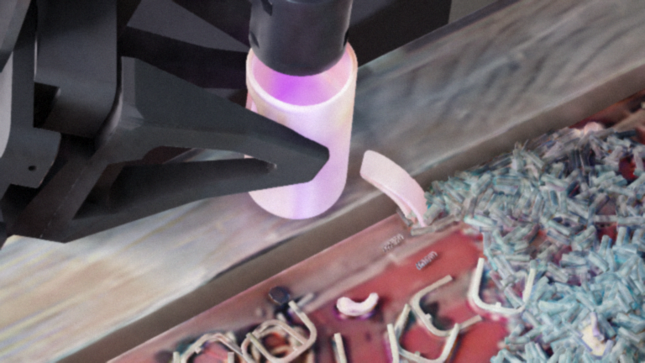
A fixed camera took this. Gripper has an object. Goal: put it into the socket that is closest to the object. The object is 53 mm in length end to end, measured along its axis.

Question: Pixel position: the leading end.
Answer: (297, 39)

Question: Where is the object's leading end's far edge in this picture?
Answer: (299, 2)

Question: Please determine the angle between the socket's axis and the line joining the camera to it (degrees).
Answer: 36

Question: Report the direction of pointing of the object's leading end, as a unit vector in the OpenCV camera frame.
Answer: [-0.08, 0.58, 0.81]

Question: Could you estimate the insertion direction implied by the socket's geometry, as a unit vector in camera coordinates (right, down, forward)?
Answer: [-0.04, 0.54, 0.84]

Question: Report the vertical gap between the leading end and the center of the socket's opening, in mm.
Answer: 8

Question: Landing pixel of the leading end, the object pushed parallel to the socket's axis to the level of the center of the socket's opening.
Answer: (296, 57)

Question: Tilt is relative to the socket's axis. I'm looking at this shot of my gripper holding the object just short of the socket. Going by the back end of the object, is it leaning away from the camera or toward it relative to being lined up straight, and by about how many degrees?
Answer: Away from the camera, 3°

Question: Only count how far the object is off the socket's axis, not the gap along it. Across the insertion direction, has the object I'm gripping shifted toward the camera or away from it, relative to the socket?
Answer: It has shifted away from the camera.

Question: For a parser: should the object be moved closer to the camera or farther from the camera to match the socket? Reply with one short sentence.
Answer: It should be moved closer to the camera.
